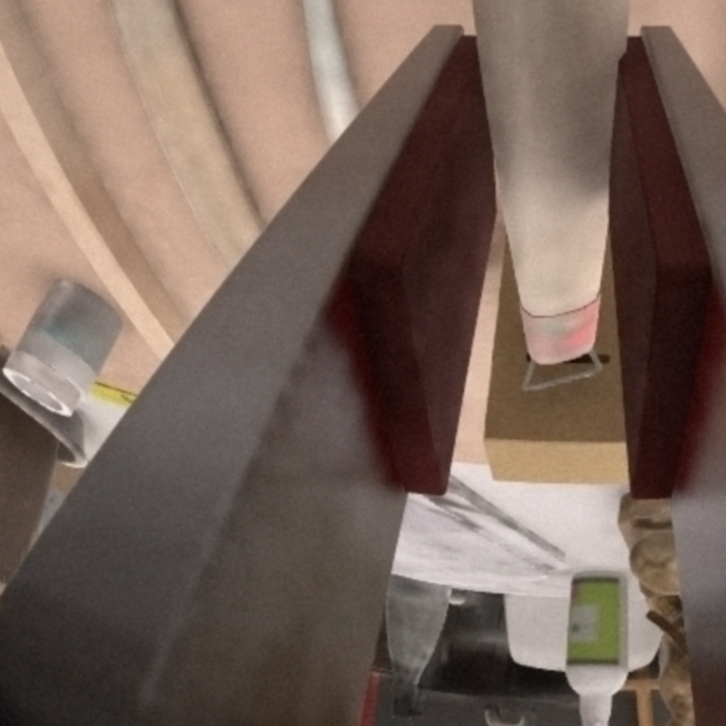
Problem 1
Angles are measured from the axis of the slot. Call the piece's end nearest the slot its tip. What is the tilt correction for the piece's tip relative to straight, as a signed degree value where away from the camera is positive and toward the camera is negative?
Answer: -14°

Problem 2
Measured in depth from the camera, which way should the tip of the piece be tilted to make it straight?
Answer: Toward the camera

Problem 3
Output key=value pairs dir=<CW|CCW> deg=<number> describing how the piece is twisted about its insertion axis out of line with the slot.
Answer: dir=CCW deg=17

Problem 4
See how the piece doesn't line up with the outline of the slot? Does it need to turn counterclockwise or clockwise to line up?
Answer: clockwise

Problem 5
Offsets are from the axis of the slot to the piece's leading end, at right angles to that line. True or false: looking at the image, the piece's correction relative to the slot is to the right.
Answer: True

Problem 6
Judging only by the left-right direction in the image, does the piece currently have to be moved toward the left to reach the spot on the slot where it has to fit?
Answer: No

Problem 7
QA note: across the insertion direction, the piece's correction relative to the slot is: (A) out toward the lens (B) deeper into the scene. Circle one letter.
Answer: B
